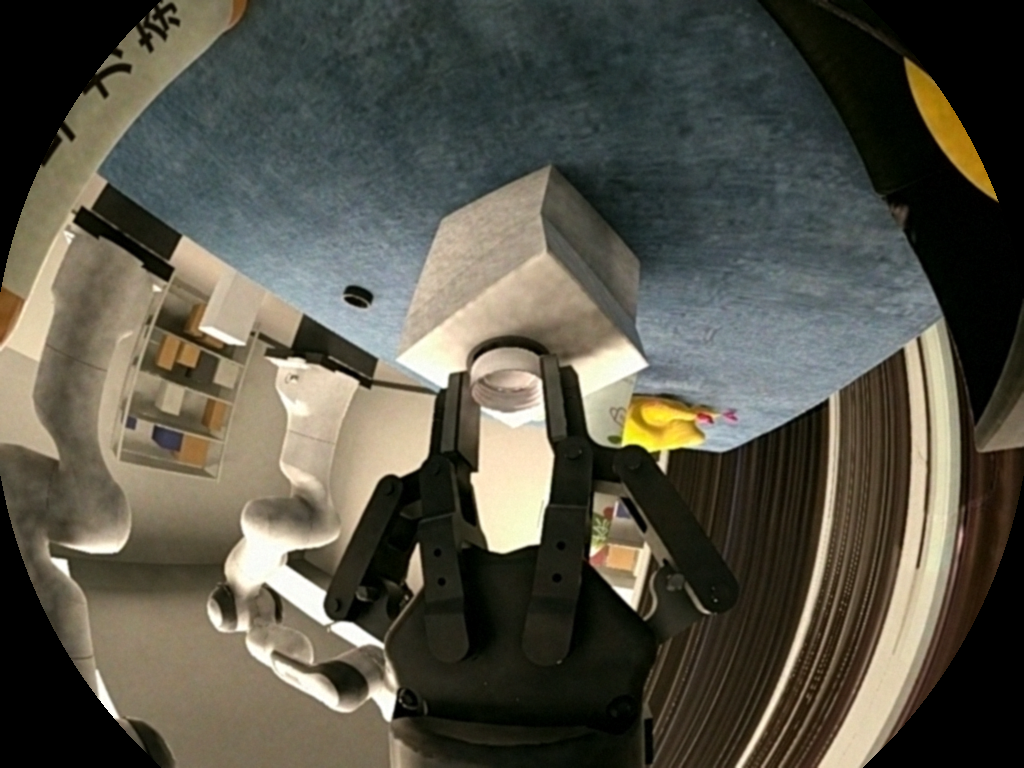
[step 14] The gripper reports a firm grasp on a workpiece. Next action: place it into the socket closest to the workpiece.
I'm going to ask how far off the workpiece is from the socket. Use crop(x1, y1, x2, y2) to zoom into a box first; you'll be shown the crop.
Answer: crop(420, 300, 560, 440)
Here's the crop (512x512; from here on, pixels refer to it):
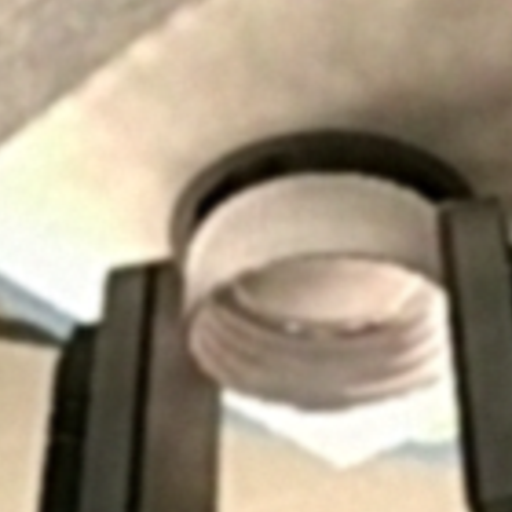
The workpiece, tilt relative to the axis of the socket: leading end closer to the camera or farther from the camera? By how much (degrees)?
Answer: Closer, 1°
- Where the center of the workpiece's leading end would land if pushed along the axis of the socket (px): (324, 232)
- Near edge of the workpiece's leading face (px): (323, 169)
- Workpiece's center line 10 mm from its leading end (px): (326, 329)
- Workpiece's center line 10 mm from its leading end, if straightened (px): (326, 328)
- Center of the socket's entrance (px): (326, 240)
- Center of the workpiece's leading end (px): (325, 259)
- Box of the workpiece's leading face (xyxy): [189, 169, 461, 335]
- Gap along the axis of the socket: 4.0 mm
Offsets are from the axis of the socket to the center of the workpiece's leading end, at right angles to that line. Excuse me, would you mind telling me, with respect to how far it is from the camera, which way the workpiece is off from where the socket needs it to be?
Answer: Too near the camera
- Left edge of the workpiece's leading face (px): (189, 262)
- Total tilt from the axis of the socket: 1°
